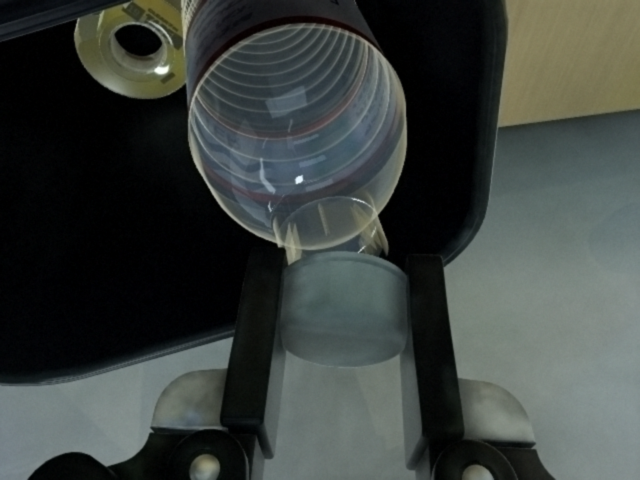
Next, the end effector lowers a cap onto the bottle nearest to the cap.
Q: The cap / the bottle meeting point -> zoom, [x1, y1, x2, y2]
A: [240, 180, 430, 370]
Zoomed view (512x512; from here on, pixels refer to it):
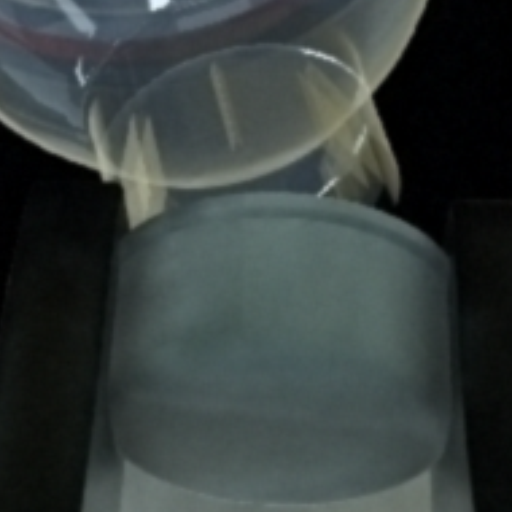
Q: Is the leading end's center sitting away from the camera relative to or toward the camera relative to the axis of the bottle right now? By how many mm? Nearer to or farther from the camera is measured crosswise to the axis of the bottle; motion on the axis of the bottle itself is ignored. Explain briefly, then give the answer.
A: Leading end at (279, 298), bottle at (260, 219)
Gap along the axis ≈ 9.4 mm
Pushed straight on, it lands at (253, 207)
Its miss has a component of 13.7 px toward the camera
Scale that way ≈ 6.88 px/mm
Offset = 13.7 / 6.88 = 2.0 mm
=> toward, 2.0 mm
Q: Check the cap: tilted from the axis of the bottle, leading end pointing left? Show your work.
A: Leading end at (279, 298)
10 mm back along its center line: (275, 410)
If it were straight, that would be at (309, 405)
The difference has a component of 34.3 px left
At about 13.18 px/mm, that's 34.3 / 13.18 = 2.6 mm
Its rear end leans asin(2.6 / 10) = 15° that way, so its leading end points right
=> no
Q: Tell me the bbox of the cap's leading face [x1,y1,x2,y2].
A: [98, 190, 463, 385]
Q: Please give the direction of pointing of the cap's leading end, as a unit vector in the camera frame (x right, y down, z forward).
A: [0.06, -0.79, 0.61]
